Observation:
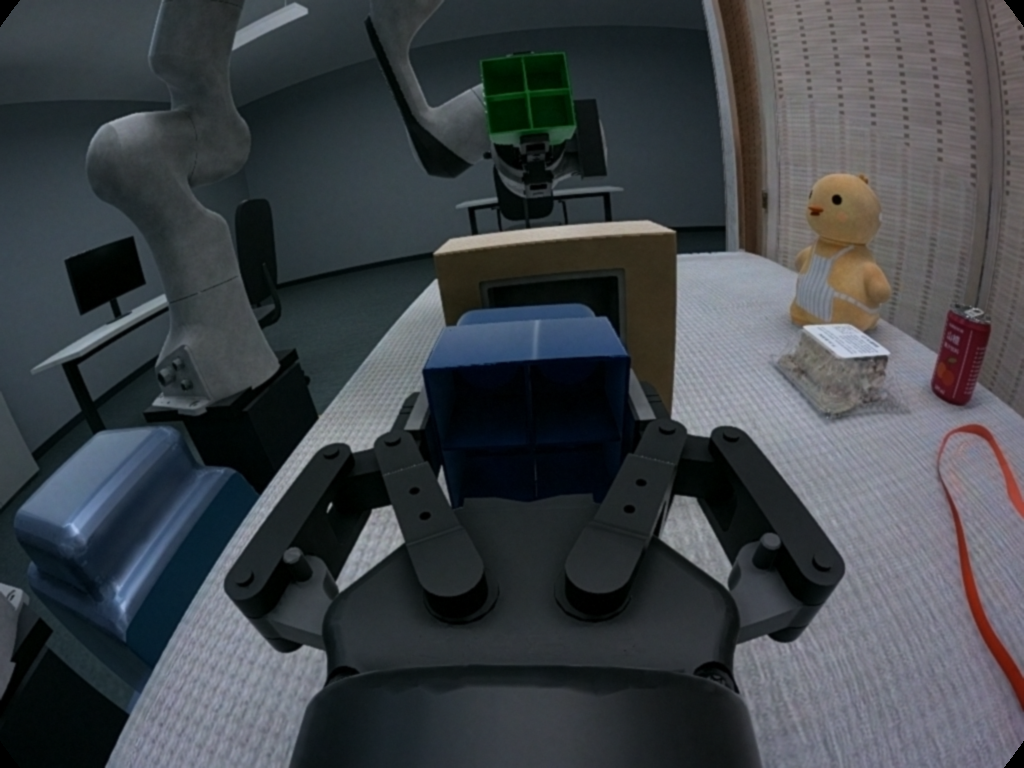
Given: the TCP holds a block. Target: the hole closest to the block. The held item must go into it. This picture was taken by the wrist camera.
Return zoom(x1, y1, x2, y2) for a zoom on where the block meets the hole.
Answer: zoom(330, 220, 680, 570)
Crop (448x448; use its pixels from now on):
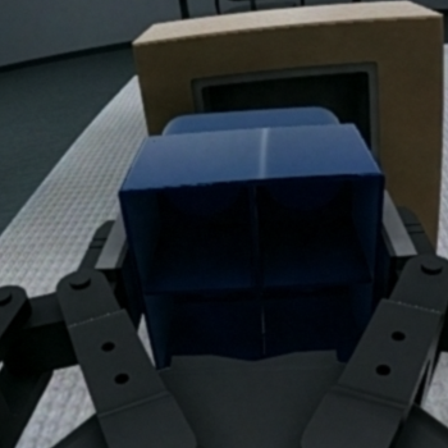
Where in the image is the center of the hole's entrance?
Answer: (292, 156)
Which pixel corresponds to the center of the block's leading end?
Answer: (255, 191)
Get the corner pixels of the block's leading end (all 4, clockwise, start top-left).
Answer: (159, 116), (340, 105), (339, 258), (181, 267)
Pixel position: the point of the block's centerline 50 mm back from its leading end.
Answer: (256, 273)
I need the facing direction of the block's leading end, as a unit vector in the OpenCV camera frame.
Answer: [0.03, -0.47, 0.88]
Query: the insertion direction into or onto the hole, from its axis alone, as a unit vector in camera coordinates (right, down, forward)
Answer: [0.03, -0.46, 0.89]
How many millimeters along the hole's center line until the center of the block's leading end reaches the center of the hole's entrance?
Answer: 28.2 mm
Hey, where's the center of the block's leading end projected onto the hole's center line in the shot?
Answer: (297, 186)
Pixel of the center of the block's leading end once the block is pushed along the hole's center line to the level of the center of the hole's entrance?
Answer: (254, 161)
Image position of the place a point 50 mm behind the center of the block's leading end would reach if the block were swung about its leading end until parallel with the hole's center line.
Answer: (256, 271)
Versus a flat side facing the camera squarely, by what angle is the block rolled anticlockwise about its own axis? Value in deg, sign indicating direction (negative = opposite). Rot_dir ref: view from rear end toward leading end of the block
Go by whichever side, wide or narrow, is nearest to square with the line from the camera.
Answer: +2.5
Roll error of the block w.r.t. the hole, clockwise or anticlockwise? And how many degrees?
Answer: clockwise, 2.4°
